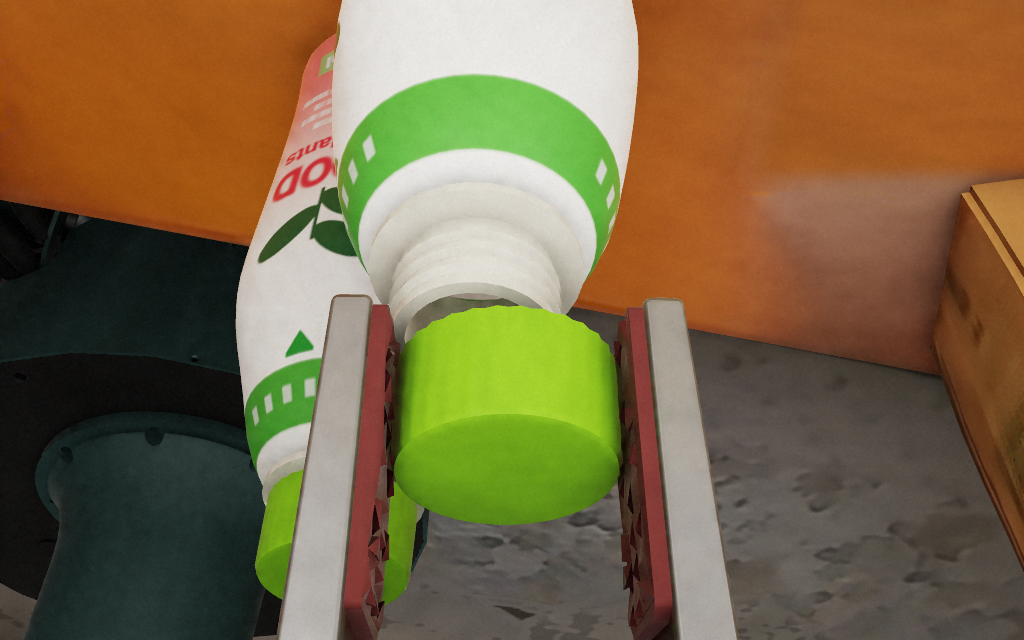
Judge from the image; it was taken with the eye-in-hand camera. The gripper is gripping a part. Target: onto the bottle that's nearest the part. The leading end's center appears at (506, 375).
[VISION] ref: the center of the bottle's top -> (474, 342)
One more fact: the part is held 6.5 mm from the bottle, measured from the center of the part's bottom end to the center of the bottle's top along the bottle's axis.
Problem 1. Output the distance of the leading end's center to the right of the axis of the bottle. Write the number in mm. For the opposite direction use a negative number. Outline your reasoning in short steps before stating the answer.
Leading end at (506, 375), bottle at (474, 342)
Gap along the axis ≈ 6.5 mm
Pushed straight on, it lands at (506, 342)
Its miss has a component of 32.1 px to the right
Scale that way ≈ 6.74 px/mm
Offset = 32.1 / 6.74 = 4.8 mm
Answer: 4.8

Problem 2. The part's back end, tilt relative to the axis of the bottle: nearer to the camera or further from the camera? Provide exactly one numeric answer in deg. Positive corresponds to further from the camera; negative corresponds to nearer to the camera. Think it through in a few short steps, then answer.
If it were straight, the part would be seen about 49° from end-on
It's seen about 55° from end-on
Its back end leans 55 - 49 = 6° further from the camera, so its leading end points nearer to the camera
Answer: 6

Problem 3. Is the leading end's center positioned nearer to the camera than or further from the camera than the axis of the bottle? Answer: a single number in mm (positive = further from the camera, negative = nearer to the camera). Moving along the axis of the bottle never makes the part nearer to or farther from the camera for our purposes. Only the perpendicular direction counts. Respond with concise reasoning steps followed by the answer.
Leading end at (506, 375), bottle at (474, 342)
Gap along the axis ≈ 6.5 mm
Pushed straight on, it lands at (506, 342)
Its miss has a component of 1.1 px nearer to the camera
Scale that way ≈ 4.58 px/mm
Offset = 1.1 / 4.58 = 0.2 mm
Answer: -0.2

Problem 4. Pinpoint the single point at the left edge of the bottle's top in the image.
(389, 341)

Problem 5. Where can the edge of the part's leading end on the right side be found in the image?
(615, 376)

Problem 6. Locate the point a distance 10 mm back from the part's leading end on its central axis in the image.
(506, 435)

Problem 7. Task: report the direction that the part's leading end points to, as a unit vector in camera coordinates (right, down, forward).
[-0.01, -0.78, 0.63]

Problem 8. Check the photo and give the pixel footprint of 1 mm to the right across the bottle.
6.7

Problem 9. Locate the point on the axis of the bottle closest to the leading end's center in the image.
(472, 375)
